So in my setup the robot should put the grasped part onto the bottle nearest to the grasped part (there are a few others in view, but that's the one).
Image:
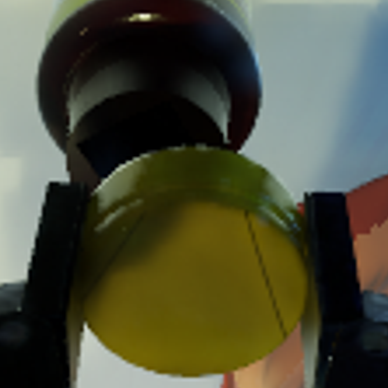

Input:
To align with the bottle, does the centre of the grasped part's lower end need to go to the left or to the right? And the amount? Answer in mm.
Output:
Left, 8.7 mm

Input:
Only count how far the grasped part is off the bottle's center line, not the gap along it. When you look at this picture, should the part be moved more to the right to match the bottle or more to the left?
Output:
left

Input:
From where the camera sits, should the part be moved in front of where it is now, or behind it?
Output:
behind

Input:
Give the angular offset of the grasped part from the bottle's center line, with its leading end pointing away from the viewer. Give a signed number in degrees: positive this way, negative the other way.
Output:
-1

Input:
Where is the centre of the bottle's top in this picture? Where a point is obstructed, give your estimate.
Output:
(147, 161)

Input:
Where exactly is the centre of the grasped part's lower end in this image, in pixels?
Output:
(192, 238)

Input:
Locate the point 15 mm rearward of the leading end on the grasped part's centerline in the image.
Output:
(193, 292)

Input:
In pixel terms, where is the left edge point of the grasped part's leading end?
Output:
(81, 237)

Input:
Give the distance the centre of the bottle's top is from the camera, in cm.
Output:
23.2 cm

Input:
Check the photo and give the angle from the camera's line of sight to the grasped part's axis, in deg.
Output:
38°

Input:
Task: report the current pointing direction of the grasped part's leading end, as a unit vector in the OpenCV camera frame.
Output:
[-0.06, -0.57, 0.82]

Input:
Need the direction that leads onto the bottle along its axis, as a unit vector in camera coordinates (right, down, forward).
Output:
[-0.07, -0.55, 0.83]

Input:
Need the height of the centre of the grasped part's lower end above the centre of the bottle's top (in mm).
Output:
28.2 mm

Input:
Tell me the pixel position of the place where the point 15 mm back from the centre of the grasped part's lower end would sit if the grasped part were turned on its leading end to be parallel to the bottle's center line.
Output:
(194, 291)

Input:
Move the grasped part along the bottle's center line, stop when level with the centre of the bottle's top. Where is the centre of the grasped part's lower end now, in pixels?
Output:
(190, 154)
